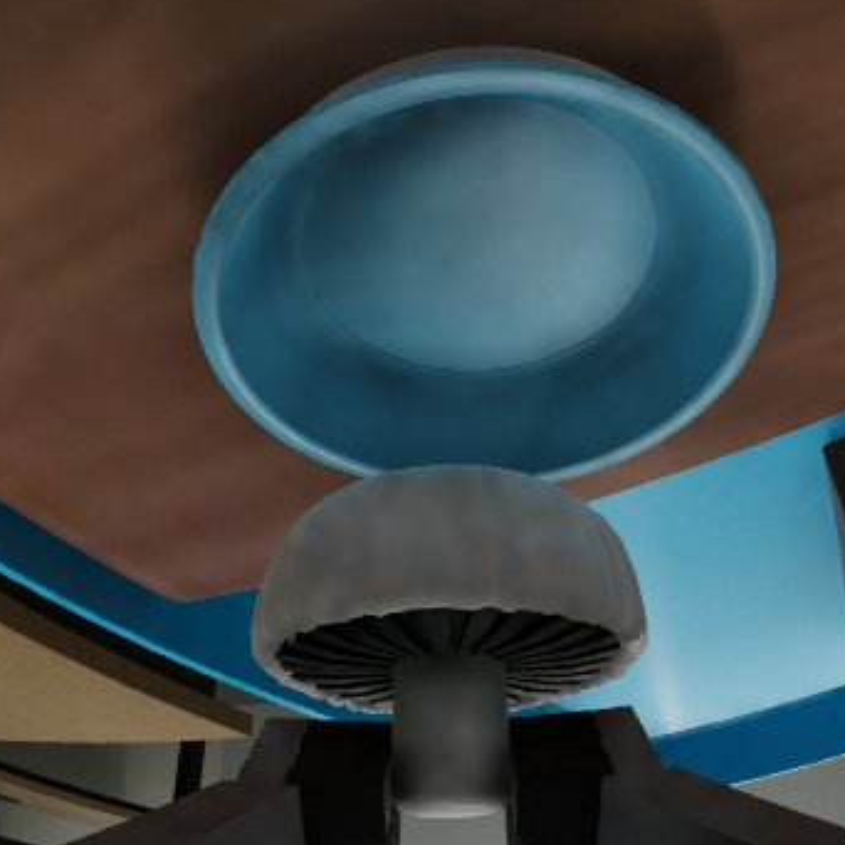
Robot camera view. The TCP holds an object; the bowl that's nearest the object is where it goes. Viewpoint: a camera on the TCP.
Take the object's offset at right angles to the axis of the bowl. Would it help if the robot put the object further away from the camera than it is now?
No
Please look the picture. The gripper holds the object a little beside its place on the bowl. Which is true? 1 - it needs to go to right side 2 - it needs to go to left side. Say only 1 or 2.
1
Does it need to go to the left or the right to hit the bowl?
right
